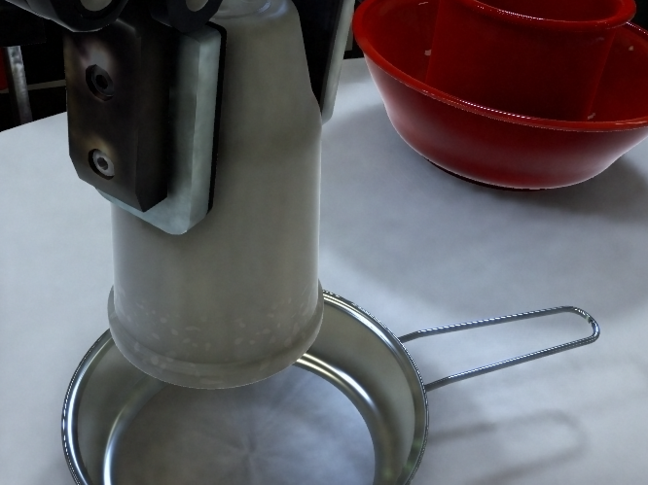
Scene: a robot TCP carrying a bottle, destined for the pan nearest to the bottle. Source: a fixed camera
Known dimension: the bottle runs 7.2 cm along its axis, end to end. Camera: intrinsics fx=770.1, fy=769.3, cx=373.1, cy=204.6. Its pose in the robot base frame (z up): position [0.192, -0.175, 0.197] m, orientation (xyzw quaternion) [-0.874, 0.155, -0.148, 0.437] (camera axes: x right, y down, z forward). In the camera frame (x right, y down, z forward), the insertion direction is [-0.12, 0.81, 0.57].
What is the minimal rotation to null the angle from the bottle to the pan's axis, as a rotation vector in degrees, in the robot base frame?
[1, 1, 0]
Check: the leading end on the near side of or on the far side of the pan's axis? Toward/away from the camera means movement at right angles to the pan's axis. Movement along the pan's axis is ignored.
Near side
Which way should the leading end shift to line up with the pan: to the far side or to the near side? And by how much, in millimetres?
Far side, 18.0 mm
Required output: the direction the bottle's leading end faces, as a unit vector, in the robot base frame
[0.01, -0.01, -1.00]
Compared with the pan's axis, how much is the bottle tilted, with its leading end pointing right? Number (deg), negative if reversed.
1
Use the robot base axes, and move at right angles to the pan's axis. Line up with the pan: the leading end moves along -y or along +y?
+y
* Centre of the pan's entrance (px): (252, 395)
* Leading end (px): (218, 311)
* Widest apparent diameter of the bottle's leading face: 213 px
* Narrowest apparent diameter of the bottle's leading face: 145 px
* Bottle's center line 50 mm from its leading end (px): (216, 110)
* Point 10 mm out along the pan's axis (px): (254, 370)
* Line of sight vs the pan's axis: 40°
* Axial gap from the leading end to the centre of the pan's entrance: 49.0 mm
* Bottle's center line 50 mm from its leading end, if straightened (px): (221, 111)
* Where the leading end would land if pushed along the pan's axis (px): (217, 450)
